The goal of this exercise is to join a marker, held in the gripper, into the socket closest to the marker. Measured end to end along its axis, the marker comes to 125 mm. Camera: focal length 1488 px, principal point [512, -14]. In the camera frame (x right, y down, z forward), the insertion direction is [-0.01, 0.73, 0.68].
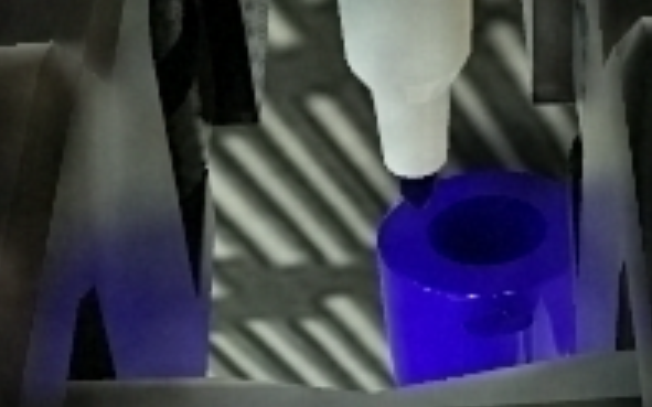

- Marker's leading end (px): [419, 208]
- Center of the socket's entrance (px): [486, 231]
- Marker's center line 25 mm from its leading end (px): [406, 31]
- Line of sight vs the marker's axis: 39 degrees
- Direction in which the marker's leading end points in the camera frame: [0.00, 0.73, 0.68]
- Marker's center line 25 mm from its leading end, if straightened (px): [408, 31]
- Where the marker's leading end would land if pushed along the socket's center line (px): [420, 239]
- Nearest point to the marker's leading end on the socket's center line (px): [486, 200]
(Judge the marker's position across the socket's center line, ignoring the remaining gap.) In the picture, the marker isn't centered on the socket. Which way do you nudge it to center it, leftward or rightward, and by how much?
Rightward, 6.8 mm
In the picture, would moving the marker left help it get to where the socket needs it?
No
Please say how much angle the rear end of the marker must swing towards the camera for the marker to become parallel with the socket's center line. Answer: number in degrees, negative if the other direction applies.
0
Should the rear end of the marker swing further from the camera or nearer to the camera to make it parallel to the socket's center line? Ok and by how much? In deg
0 degrees
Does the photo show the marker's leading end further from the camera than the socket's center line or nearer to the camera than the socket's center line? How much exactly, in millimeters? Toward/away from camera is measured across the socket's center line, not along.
Nearer, 0.7 mm
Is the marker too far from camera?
No
